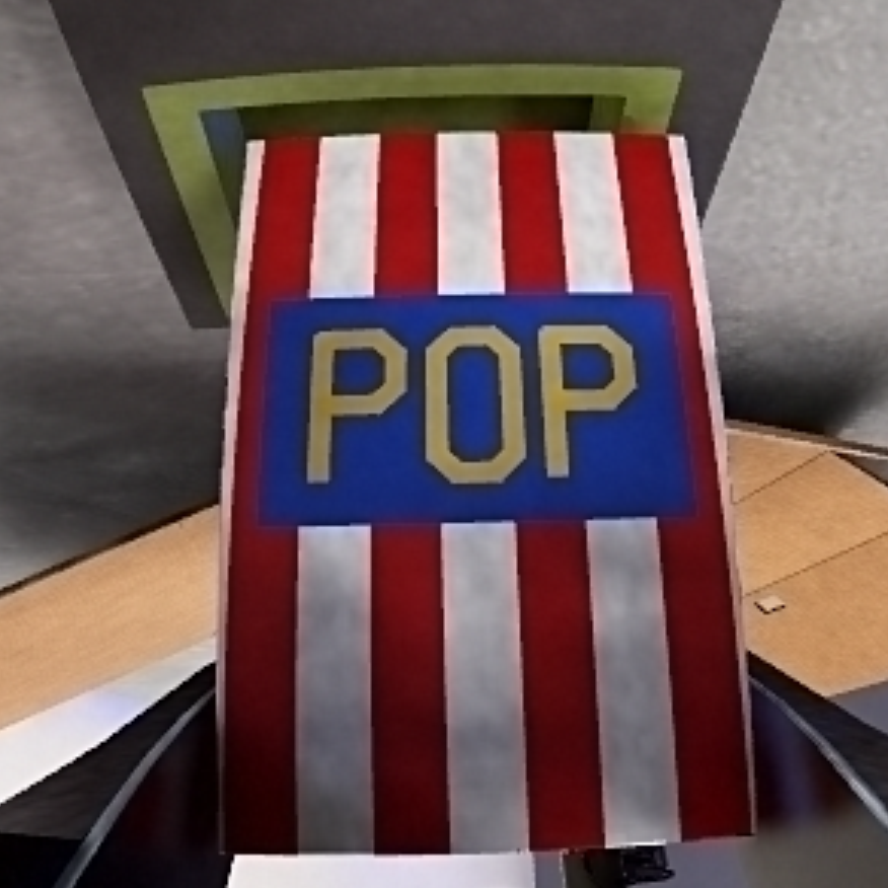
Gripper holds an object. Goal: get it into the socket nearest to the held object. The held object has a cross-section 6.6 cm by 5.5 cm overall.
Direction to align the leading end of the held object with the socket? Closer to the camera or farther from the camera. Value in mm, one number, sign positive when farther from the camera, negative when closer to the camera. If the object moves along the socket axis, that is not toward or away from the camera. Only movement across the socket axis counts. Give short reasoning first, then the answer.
Leading end at [465, 237], socket at [416, 206]
Gap along the axis ≈ 9.9 mm
Pushed straight in, it lands at [463, 193]
Its miss has a component of 10.8 px closer to the camera
Scale that way ≈ 3.41 px/mm
Offset = 10.8 / 3.41 = 3.2 mm
So: 3.2
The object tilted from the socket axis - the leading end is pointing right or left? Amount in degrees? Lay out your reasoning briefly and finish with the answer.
Leading end at [465, 237]
50 mm back along its center line: [473, 511]
If it were straight, that would be at [479, 511]
The difference has a component of 6.0 px left
At about 6.67 px/mm, that's 6.0 / 6.67 = 0.9 mm
Its back end leans asin(0.9 / 50) = 1° that way, so its leading end points right
So: 1° right
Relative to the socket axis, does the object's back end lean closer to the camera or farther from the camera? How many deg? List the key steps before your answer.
If it were straight, the object would be seen about 54° from end-on
It's seen about 54° from end-on
Its back end leans 54 - 54 = 0°
So: 0°
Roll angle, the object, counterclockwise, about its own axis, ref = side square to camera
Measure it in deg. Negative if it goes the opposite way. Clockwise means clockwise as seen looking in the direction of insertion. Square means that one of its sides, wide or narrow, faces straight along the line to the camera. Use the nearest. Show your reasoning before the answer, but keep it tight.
Across its leading end, its midline runs from [276, 244] to [654, 238]
Square to the camera, that would run from [276, 246] to [654, 236]
So it's rolled about 1° clockwise
So: -1
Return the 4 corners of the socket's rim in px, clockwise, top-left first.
[198, 110], [627, 95], [585, 287], [257, 299]
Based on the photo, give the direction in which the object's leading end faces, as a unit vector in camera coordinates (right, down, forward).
[-0.04, -0.94, 0.34]
